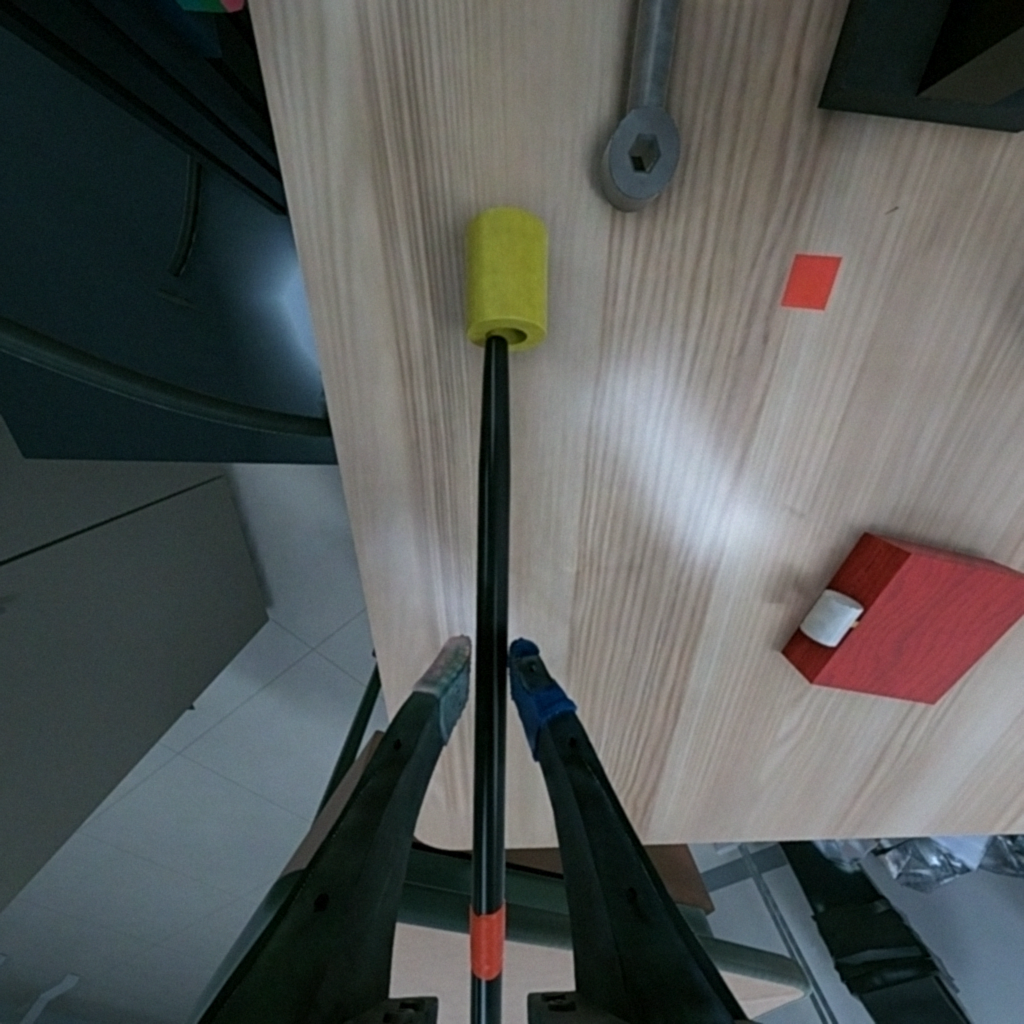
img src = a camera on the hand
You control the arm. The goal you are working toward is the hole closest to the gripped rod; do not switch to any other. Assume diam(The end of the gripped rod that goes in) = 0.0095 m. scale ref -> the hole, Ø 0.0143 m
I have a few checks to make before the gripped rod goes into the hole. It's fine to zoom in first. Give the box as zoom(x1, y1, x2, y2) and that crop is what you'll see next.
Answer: zoom(420, 300, 560, 440)
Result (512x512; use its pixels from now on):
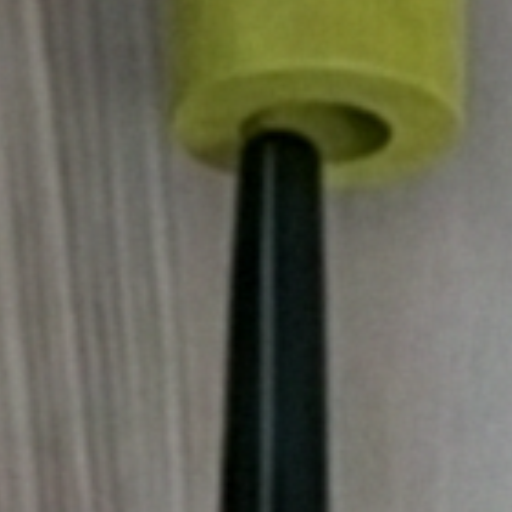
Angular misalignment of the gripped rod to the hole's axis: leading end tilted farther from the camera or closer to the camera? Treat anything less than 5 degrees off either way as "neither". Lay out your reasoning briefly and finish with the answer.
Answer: If it were straight, the gripped rod would be seen about 68° from end-on
It's seen about 65° from end-on
Its back end leans 68 - 65 = 3° closer to the camera, so its leading end points farther from the camera
=> neither
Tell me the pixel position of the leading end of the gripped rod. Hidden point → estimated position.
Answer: [280, 136]
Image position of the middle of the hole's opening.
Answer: [315, 134]
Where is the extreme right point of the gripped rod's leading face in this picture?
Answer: [322, 137]
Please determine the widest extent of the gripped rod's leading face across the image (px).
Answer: 83
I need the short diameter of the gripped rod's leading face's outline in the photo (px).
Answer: 39
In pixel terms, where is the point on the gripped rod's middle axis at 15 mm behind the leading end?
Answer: [277, 300]
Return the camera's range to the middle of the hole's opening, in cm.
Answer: 13.2 cm
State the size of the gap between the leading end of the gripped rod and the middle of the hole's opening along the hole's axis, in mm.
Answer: 0.3
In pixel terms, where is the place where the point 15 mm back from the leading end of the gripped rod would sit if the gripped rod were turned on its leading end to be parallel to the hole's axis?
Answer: [280, 303]
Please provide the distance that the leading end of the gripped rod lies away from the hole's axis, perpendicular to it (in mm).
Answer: 3.2
